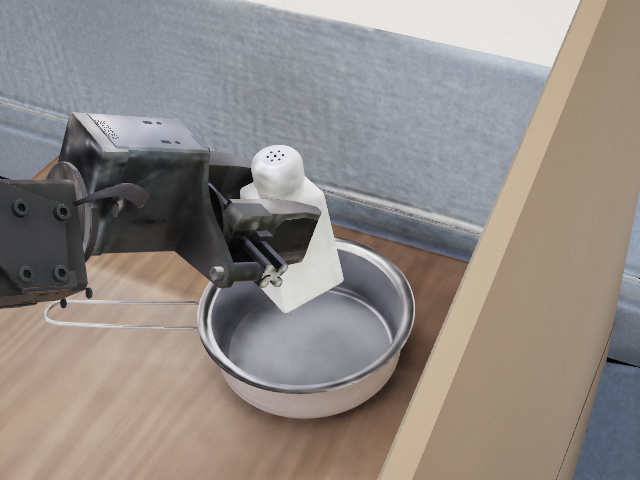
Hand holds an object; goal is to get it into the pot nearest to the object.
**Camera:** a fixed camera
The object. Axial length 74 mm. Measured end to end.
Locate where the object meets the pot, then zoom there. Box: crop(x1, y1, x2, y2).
crop(130, 90, 480, 440)
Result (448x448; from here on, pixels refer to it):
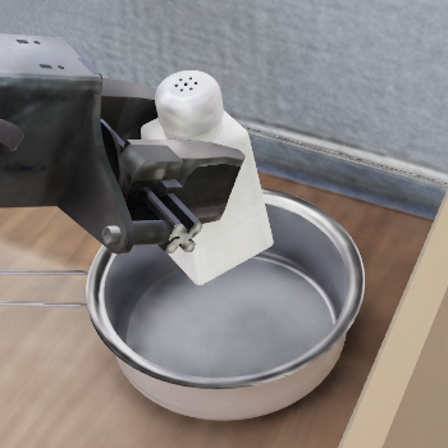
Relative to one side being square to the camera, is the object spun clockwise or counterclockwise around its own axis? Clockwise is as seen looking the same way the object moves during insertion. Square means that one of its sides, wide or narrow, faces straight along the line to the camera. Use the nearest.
Counterclockwise
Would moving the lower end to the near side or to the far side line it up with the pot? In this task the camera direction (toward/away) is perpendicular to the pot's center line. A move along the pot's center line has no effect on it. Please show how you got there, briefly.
Lower end at (212, 241), pot at (224, 277)
Gap along the axis ≈ 3.7 mm
Pushed straight in, it lands at (213, 248)
Its miss has a component of 30.0 px to the far side
Scale that way ≈ 1.93 px/mm
Offset = 30.0 / 1.93 = 15.5 mm
Final answer: Near side
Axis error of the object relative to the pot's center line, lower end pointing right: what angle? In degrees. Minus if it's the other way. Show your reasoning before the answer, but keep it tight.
Lower end at (212, 241)
50 mm back along its center line: (195, 139)
If it were straight, that would be at (202, 137)
The difference has a component of 7.1 px left
At about 2.92 px/mm, that's 7.1 / 2.92 = 2.4 mm
Its top leans asin(2.4 / 50) = 3° that way, so its lower end points right
Final answer: 3
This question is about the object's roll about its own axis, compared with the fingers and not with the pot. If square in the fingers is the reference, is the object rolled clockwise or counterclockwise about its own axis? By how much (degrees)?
0 deg
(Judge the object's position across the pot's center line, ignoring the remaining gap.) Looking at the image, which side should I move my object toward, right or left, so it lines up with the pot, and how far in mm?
Right, 3.2 mm
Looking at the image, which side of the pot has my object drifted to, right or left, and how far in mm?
Left, 3.2 mm
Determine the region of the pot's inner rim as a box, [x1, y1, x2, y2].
[96, 191, 353, 378]
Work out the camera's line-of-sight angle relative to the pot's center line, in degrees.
44 deg
